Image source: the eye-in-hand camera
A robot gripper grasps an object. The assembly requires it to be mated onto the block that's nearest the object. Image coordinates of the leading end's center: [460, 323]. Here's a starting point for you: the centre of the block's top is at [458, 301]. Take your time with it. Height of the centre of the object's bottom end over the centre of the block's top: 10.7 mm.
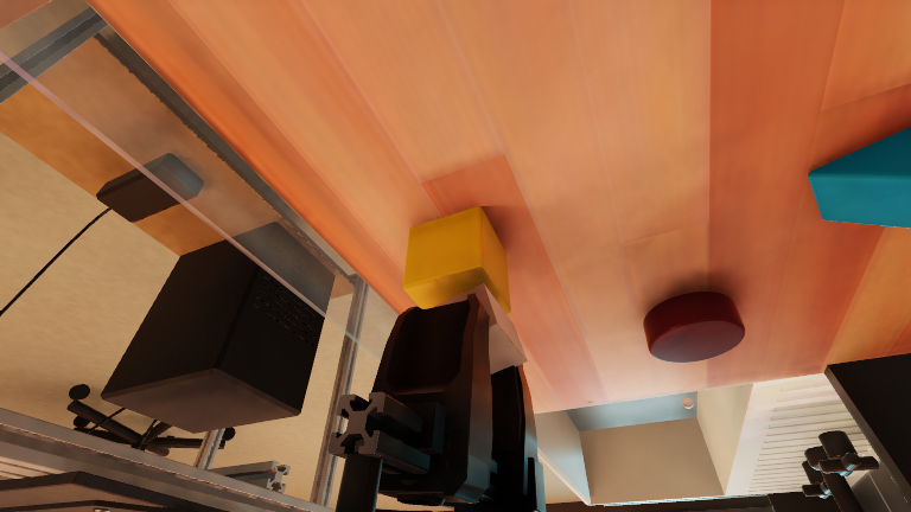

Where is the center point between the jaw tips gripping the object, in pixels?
[469, 324]

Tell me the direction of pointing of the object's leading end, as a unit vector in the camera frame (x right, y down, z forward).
[-0.22, -0.72, 0.66]

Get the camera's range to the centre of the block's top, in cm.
14.8 cm

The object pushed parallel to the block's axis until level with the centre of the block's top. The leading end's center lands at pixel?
[460, 296]

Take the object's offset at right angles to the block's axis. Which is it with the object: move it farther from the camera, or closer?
Move it farther from the camera, 3.1 mm.

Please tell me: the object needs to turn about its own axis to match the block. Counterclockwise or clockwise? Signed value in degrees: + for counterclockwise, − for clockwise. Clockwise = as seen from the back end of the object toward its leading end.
-1

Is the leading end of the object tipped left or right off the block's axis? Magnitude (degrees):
left, 13°

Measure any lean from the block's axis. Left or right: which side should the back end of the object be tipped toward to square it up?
Left

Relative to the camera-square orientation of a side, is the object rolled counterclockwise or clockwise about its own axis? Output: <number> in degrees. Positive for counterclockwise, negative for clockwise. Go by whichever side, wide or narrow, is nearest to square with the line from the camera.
16

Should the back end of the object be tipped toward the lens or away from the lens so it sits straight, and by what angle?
Away from the lens, 2°

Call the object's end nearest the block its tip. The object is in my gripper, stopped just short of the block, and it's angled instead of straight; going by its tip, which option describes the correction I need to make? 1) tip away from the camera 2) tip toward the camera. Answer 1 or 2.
2
